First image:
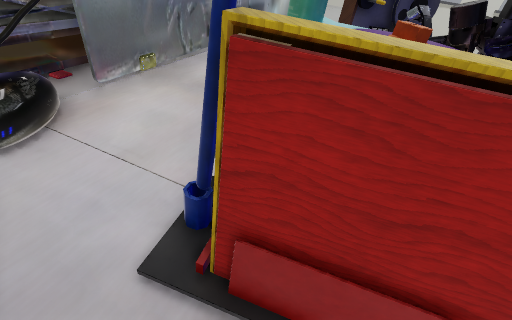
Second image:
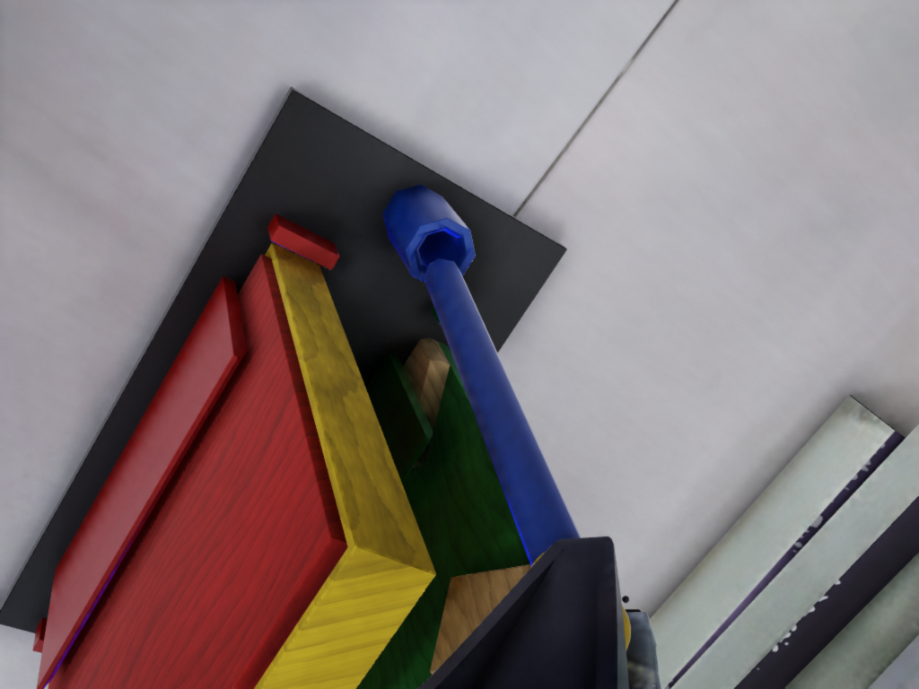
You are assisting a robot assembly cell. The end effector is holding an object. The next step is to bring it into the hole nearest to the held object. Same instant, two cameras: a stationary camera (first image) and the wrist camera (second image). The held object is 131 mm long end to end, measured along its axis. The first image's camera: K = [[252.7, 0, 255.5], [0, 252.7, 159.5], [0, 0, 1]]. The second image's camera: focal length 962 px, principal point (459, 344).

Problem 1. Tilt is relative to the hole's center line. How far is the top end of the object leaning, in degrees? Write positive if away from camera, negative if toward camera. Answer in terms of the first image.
-4°
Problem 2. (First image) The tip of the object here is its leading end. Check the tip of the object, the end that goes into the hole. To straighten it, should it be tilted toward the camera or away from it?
Toward the camera
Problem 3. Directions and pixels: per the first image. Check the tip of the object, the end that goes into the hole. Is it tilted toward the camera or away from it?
Away from it
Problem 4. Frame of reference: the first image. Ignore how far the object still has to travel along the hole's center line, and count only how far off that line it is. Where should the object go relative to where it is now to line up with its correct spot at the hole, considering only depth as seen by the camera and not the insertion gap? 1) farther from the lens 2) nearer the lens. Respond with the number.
1
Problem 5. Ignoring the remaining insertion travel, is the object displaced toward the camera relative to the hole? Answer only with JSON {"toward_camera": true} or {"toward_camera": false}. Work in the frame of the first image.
{"toward_camera": true}
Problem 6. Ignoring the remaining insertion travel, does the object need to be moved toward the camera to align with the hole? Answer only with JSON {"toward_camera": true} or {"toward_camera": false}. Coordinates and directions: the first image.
{"toward_camera": false}
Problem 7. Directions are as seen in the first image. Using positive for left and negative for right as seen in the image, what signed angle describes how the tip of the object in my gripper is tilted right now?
4°
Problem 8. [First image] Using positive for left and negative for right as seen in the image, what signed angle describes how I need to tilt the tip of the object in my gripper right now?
-4°
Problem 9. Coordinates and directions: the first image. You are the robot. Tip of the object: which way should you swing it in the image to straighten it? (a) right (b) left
a
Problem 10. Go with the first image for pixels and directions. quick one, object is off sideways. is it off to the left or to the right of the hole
to the right
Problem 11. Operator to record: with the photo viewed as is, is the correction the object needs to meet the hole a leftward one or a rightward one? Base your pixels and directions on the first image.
Leftward
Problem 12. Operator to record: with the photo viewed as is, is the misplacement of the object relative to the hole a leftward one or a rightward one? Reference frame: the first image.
Rightward
